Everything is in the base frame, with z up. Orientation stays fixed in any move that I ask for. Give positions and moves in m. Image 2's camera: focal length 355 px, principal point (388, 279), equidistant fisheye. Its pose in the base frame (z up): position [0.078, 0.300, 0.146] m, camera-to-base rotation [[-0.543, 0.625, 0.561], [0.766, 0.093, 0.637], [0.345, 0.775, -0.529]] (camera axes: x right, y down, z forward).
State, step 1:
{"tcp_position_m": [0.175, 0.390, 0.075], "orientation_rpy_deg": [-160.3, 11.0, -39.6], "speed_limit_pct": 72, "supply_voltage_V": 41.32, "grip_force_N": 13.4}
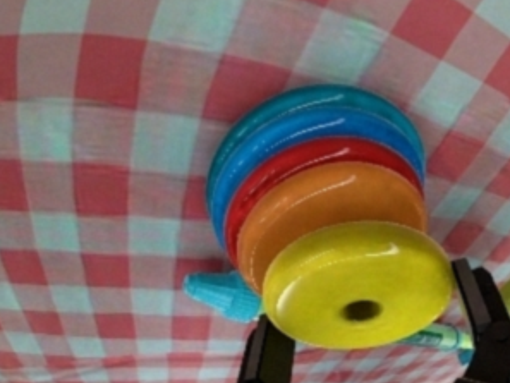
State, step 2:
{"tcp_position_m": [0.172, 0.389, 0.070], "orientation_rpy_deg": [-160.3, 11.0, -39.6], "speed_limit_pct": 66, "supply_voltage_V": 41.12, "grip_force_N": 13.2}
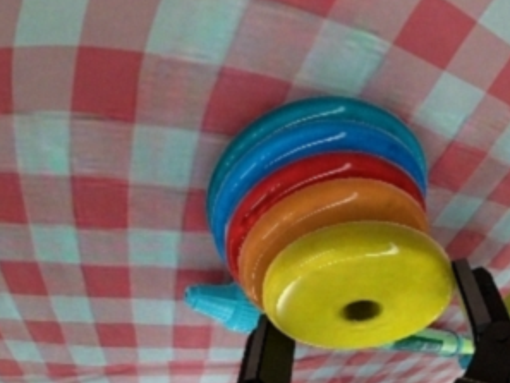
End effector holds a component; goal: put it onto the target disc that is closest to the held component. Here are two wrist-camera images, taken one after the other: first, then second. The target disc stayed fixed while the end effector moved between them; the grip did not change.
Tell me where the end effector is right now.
[0.172, 0.389, 0.070]
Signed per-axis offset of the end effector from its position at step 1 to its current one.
[-0.003, -0.001, -0.005]
